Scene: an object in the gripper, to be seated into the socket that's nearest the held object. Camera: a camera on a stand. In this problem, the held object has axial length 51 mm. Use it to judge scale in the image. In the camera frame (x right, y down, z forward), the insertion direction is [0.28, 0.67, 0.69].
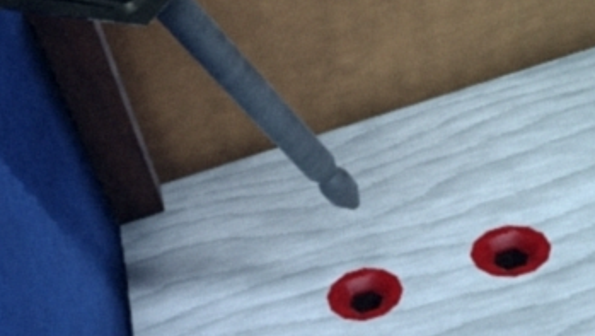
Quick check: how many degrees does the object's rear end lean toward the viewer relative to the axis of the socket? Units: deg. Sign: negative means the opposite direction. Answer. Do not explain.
5
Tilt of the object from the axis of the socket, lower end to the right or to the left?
right
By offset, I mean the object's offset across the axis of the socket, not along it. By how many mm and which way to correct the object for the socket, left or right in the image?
1 mm left
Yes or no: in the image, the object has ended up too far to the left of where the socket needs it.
No
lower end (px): (355, 205)
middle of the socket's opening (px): (364, 293)
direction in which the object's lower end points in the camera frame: [0.64, 0.48, 0.61]
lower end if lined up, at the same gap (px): (346, 206)
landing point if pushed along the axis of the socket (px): (371, 292)
